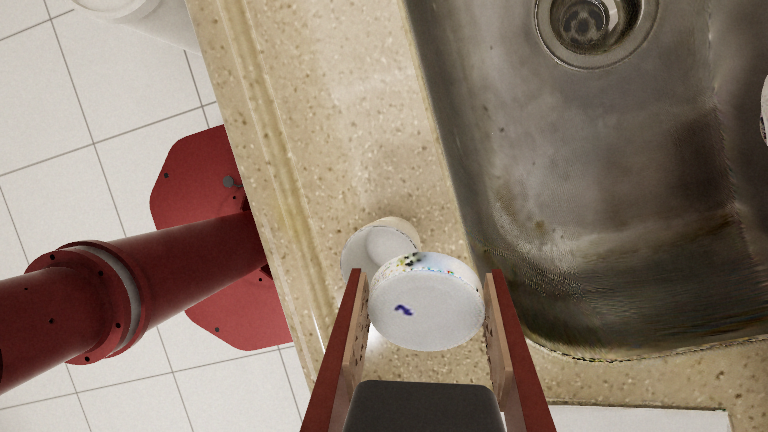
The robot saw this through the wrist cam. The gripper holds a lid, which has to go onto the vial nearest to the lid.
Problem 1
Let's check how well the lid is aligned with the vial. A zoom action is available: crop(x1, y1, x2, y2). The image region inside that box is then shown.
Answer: crop(280, 150, 540, 410)
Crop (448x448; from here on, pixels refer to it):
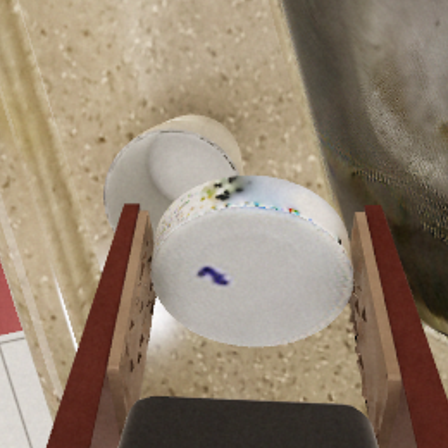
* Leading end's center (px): (250, 249)
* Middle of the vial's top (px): (172, 199)
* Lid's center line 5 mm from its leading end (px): (250, 266)
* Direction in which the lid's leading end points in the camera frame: [0.09, -0.54, 0.84]
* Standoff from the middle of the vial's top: 28.8 mm
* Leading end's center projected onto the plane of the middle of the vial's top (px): (252, 213)
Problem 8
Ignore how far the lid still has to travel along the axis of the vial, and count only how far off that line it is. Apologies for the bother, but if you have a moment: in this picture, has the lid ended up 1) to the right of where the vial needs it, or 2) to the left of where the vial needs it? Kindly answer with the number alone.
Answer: 1
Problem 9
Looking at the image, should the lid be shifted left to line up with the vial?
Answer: Yes
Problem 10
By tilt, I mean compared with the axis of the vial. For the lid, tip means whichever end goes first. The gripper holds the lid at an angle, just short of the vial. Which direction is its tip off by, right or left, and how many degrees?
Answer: Left, 8 degrees
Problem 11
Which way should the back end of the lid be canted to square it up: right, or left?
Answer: It should be canted left.
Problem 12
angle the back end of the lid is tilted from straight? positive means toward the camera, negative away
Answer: -24°
